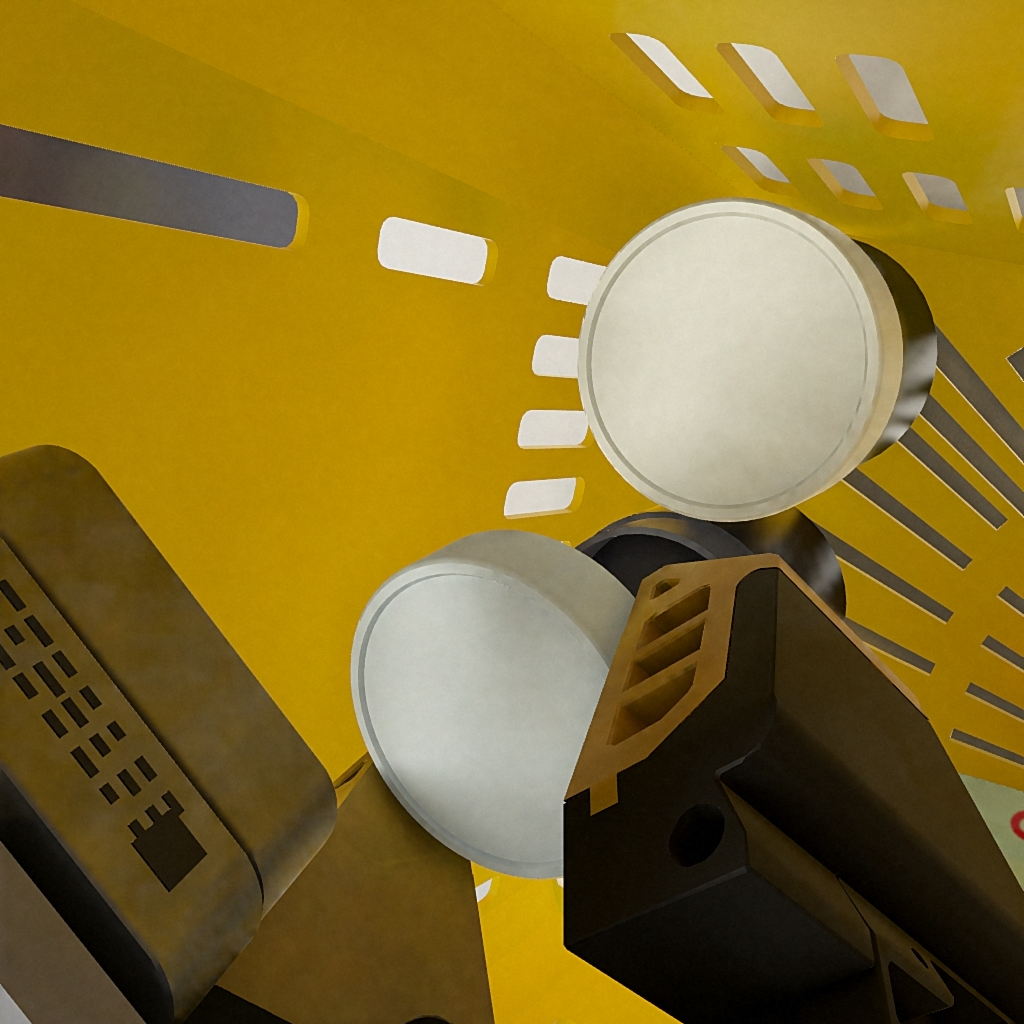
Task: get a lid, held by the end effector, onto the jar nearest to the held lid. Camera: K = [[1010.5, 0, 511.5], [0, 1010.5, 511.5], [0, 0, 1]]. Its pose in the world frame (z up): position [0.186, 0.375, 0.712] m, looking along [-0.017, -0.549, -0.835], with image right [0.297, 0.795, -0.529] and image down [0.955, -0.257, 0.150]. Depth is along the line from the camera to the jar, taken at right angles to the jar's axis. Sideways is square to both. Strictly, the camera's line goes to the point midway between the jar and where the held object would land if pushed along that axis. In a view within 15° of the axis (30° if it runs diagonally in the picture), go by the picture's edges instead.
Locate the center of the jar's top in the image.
(645, 650)
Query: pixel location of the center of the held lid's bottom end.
(531, 685)
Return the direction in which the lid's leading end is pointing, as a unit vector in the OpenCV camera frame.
[0.53, -0.28, 0.80]
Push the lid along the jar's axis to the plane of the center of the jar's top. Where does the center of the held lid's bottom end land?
(620, 634)
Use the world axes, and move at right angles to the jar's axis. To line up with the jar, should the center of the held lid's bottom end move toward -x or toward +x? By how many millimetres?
+x, 4.1 mm
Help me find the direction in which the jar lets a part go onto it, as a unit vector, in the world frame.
[0.00, 0.00, -1.00]
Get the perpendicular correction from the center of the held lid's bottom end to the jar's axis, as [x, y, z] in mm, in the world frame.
[4.1, 4.1, 0.0]
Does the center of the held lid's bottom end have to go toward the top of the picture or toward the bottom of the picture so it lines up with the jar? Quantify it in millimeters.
Down, 5.1 mm
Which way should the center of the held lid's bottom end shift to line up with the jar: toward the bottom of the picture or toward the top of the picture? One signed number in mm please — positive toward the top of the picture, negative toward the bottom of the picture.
-5.1
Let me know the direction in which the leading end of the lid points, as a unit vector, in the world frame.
[-0.12, 0.05, -0.99]
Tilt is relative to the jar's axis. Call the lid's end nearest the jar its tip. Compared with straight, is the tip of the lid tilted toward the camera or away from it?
The tip is tilted 5° toward the camera.
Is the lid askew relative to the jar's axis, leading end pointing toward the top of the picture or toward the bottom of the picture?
Up
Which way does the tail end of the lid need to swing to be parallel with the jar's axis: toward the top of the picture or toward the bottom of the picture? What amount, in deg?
Up, 6 degrees
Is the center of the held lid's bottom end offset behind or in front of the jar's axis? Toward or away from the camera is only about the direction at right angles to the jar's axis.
Behind
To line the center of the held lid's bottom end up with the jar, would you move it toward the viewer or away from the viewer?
Toward
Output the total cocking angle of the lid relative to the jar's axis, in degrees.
7 degrees
